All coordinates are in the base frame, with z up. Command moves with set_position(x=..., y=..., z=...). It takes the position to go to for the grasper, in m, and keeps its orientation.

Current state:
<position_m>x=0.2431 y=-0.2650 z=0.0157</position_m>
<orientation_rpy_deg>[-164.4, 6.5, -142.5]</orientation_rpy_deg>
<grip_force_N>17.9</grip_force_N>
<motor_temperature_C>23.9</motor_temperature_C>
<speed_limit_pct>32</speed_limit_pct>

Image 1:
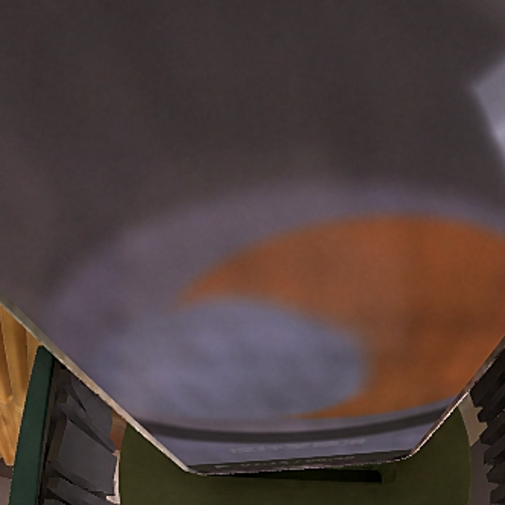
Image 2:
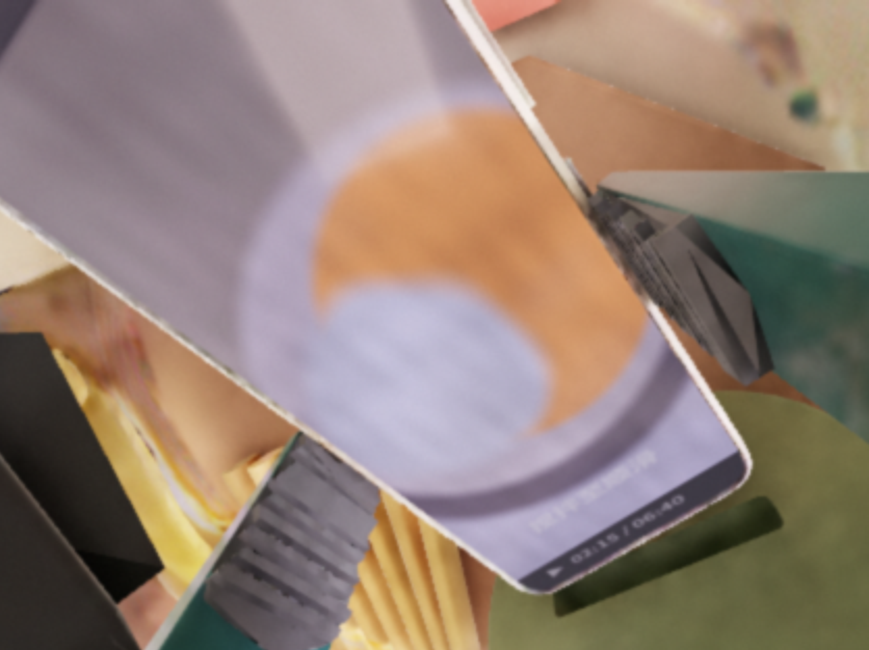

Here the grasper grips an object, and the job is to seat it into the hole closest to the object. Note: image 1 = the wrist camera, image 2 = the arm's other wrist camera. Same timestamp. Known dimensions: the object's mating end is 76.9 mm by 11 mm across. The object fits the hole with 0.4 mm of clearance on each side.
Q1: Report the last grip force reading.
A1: 17.9 N
